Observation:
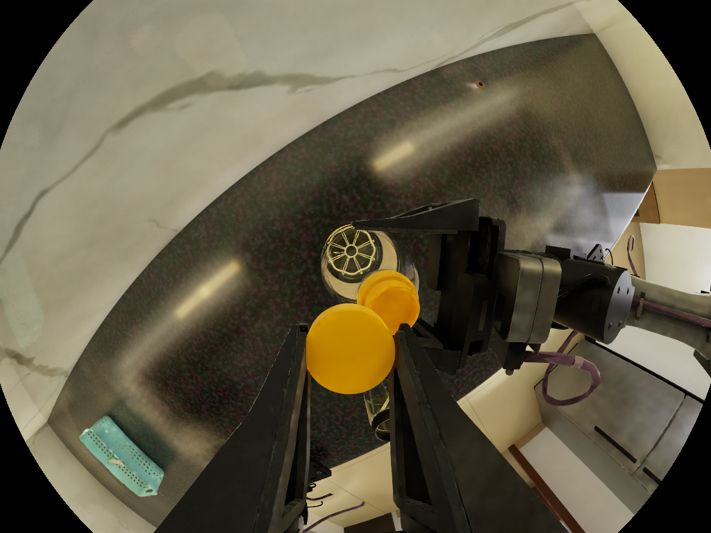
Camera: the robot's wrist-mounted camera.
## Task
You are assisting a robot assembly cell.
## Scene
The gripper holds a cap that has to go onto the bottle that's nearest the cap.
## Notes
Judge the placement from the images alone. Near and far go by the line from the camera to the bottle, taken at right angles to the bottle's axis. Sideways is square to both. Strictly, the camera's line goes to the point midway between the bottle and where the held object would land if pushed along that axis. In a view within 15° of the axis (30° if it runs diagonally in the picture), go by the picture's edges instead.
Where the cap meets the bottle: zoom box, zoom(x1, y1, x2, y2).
zoom(150, 190, 430, 470)
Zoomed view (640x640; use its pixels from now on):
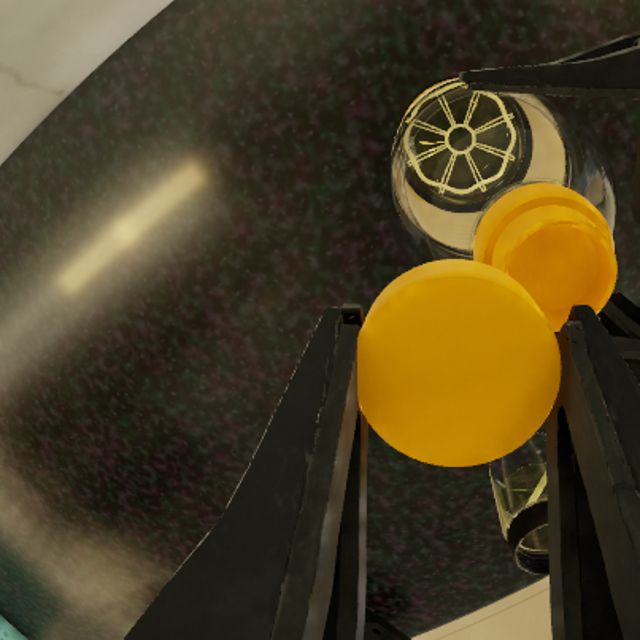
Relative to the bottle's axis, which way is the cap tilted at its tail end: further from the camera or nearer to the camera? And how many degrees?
Nearer, 10°
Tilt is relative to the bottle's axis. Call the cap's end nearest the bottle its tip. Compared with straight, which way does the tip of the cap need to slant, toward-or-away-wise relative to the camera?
Toward the camera
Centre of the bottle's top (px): x=560, y=277
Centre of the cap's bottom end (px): x=454, y=351
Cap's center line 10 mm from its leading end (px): x=456, y=370
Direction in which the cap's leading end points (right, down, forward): [-0.06, 0.02, 1.00]
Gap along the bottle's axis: 28 mm
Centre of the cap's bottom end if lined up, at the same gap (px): x=602, y=333
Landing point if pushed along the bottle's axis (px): x=444, y=289
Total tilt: 10°
